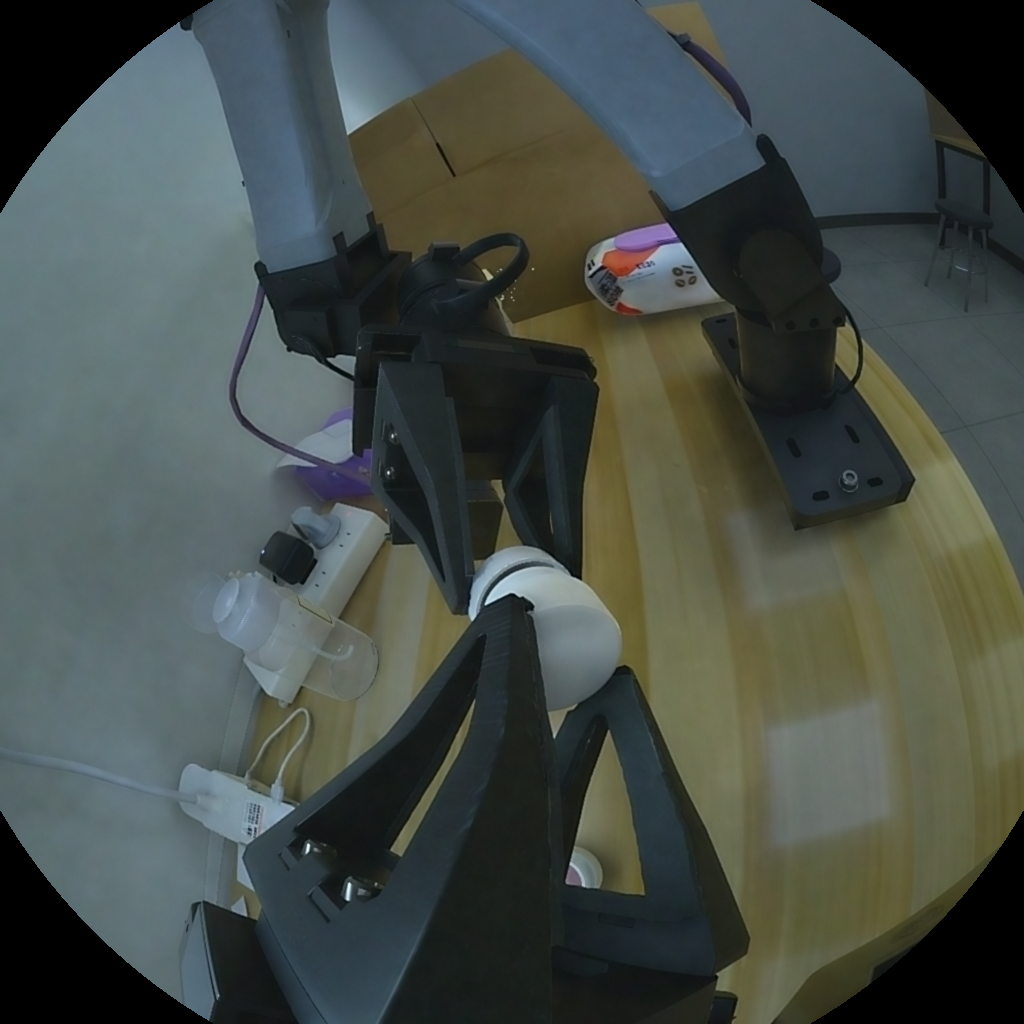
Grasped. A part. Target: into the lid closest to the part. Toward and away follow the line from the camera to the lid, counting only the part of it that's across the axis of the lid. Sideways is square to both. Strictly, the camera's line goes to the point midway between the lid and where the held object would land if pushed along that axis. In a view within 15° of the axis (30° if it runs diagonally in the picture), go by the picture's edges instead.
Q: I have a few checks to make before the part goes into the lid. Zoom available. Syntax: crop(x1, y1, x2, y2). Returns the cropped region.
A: crop(430, 480, 640, 690)
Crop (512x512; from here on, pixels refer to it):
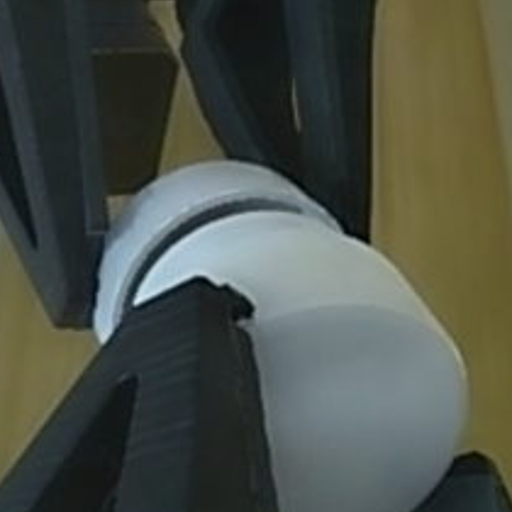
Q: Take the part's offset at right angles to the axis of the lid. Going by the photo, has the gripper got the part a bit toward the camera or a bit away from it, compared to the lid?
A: A bit toward the camera, 4.0 mm.
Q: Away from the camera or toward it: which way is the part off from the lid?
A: toward
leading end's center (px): [252, 322]
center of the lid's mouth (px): [238, 312]
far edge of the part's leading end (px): [313, 394]
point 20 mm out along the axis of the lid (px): [308, 394]
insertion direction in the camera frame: [-0.35, -0.25, 0.90]
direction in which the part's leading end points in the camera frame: [-0.20, -0.31, 0.93]
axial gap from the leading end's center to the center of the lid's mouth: 8.8 mm
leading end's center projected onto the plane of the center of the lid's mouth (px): [224, 289]
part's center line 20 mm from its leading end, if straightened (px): [331, 413]
